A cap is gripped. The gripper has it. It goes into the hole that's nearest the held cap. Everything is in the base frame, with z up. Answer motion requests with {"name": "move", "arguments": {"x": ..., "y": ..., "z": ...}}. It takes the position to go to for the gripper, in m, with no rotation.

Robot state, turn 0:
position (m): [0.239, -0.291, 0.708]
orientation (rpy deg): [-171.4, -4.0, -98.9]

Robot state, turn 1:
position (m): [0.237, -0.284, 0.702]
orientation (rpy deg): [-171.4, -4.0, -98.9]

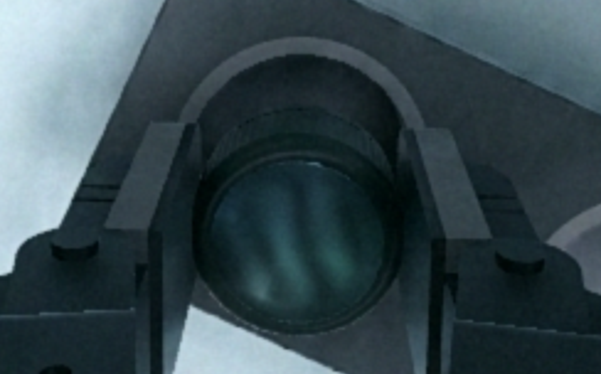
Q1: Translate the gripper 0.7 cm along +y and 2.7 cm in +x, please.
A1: {"name": "move", "arguments": {"x": 0.264, "y": -0.277, "z": 0.702}}
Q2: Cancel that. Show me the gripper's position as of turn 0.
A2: [0.239, -0.291, 0.708]
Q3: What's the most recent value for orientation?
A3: [-171.4, -4.0, -98.9]
